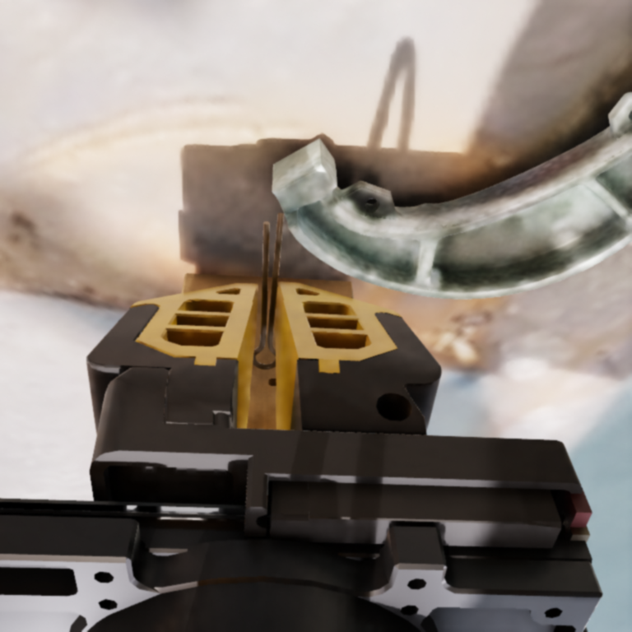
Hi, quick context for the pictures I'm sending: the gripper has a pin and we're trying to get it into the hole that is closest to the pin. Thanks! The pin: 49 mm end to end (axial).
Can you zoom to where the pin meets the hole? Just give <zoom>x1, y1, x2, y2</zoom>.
<zoom>170, 280, 320, 430</zoom>
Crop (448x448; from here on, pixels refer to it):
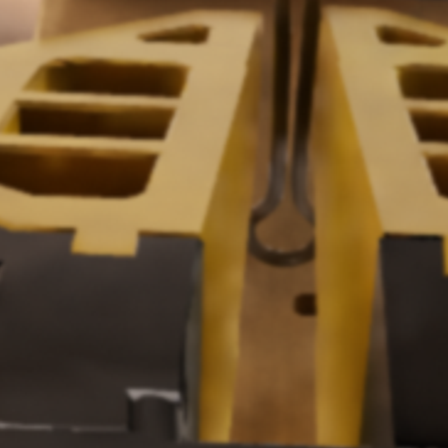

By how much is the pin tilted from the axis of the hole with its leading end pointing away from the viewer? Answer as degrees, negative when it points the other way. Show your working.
If it were straight, the pin would be seen about 47° from end-on
It's seen about 48° from end-on
Its tail end leans 48 - 47 = 1° away from the viewer, so its leading end points toward the viewer
Answer: -1

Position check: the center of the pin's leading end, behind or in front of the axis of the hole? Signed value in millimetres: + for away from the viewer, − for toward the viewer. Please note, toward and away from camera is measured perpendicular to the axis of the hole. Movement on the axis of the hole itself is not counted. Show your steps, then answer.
Leading end at [283, 265], hole at [344, 305]
Gap along the axis ≈ 4.6 mm
Pushed straight in, it lands at [281, 300]
Its miss has a component of 0.7 px away from the viewer
Scale that way ≈ 7.48 px/mm
Offset = 0.7 / 7.48 = 0.1 mm
Answer: 0.1
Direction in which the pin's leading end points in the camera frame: [-0.08, 0.79, 0.61]
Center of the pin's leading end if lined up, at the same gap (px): [347, 270]
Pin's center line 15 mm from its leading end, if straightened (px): [289, 141]
